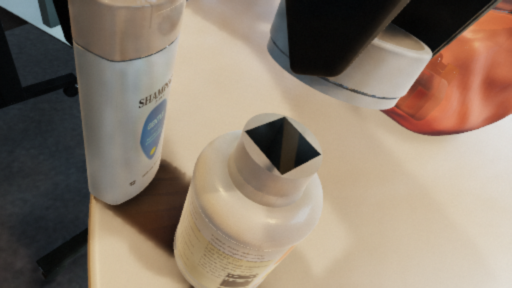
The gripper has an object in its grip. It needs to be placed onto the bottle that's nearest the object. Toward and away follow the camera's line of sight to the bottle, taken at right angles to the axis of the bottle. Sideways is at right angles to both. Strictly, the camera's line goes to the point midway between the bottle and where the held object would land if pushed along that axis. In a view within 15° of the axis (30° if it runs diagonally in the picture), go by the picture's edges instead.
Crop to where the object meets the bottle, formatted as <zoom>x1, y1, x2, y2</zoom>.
<zoom>150, 0, 410, 260</zoom>
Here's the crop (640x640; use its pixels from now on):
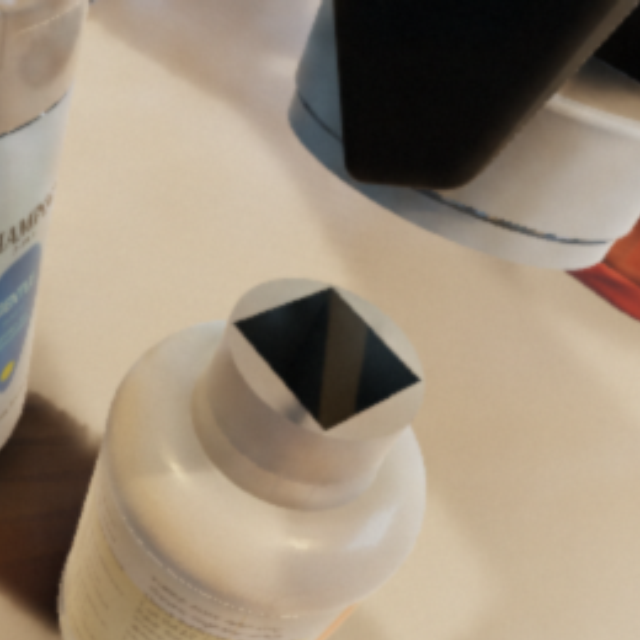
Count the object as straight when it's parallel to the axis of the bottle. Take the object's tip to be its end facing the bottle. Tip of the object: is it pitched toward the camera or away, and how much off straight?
Toward, 10°
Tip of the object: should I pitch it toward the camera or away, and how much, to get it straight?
Away, 10°
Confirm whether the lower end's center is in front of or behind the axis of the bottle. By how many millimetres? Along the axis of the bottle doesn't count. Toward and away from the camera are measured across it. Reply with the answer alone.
In front, 2.5 mm
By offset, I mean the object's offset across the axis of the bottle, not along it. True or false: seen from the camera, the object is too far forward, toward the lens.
True
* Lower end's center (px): (447, 170)
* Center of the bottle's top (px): (328, 352)
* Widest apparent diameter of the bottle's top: 214 px
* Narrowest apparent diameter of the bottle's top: 143 px
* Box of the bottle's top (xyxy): [228, 277, 424, 441]
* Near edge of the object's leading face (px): (414, 224)
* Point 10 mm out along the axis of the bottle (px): (356, 305)
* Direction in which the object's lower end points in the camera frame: [-0.33, 0.76, 0.57]
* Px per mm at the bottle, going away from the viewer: 4.6
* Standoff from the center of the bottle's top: 34.8 mm
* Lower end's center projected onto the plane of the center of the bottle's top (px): (330, 366)
